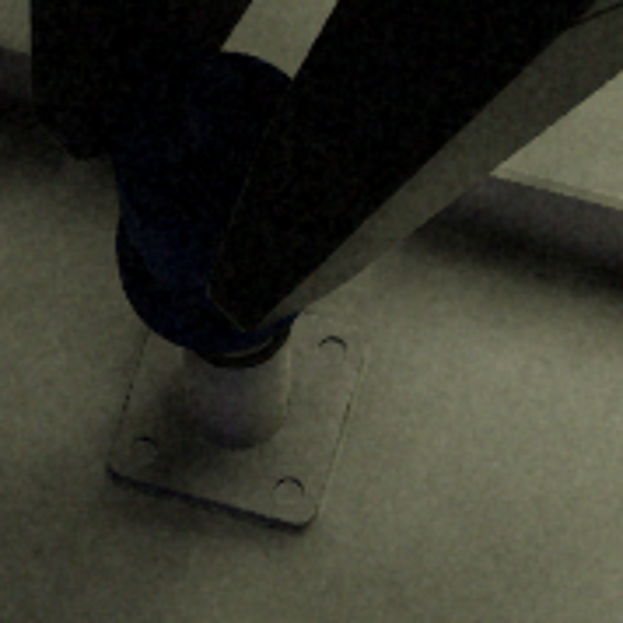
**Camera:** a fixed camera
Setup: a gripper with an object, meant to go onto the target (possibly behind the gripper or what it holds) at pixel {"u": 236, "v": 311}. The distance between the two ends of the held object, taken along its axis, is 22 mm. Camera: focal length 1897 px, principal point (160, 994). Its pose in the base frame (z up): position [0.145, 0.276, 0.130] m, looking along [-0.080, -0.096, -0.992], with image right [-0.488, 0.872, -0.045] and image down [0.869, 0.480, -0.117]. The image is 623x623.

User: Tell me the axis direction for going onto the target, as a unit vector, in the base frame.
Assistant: [0.00, 0.00, -1.00]

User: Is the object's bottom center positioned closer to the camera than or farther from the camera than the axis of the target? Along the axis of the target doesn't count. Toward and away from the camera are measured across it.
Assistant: Farther

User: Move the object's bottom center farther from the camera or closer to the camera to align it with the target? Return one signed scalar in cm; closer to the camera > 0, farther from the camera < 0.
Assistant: +0.14

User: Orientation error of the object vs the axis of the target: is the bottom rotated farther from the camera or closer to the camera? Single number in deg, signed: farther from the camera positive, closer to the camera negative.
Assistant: +1

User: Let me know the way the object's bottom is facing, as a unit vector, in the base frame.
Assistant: [-0.01, -0.01, -1.00]

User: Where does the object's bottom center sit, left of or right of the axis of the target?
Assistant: Left
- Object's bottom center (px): (219, 259)
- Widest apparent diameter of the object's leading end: 203 px
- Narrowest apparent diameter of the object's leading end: 192 px
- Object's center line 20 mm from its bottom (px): (215, 98)
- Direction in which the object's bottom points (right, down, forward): [0.04, 0.10, 0.99]
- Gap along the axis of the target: 0.52 cm
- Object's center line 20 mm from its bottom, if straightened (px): (214, 93)
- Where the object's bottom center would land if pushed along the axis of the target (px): (220, 294)
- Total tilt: 1°
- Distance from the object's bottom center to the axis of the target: 0.18 cm
